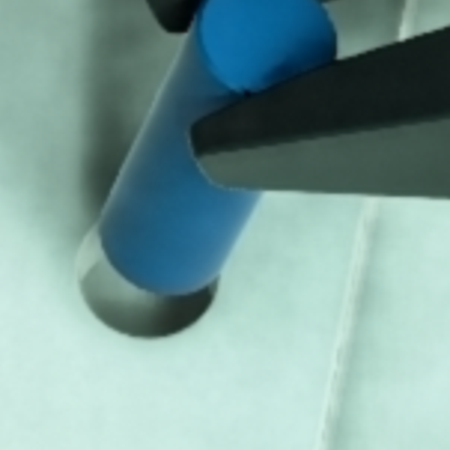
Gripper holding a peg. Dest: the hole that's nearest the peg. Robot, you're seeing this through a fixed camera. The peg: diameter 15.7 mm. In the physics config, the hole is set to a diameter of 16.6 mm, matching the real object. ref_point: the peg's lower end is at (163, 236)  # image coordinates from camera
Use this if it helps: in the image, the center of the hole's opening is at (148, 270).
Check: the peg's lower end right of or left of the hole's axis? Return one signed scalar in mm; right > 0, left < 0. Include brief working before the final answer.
Lower end at (163, 236), hole at (148, 270)
Gap along the axis ≈ 10.4 mm
Pushed straight in, it lands at (160, 267)
Its miss has a component of 11.9 px right
Scale that way ≈ 8.4 px/mm
Offset = 11.9 / 8.4 = 1.4 mm
Answer: 1.4
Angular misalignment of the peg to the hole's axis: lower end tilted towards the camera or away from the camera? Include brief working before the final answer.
Lower end at (163, 236)
30 mm back along its center line: (225, 117)
If it were straight, that would be at (174, 141)
The difference has a component of 31.6 px away from the camera
At about 8.39 px/mm, that's 31.6 / 8.39 = 3.8 mm
Its upper end leans asin(3.8 / 30) = 7° that way, so its lower end points towards the camera
Answer: Towards
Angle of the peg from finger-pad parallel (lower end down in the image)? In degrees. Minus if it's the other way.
-1
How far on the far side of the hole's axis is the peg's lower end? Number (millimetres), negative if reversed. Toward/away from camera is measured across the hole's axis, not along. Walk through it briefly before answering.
Lower end at (163, 236), hole at (148, 270)
Gap along the axis ≈ 10.4 mm
Pushed straight in, it lands at (160, 267)
Its miss has a component of 4.4 px away from the camera
Scale that way ≈ 7.88 px/mm
Offset = 4.4 / 7.88 = 0.6 mm
Answer: 0.6
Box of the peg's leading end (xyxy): [98, 176, 228, 297]
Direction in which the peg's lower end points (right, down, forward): [-0.23, 0.43, 0.87]
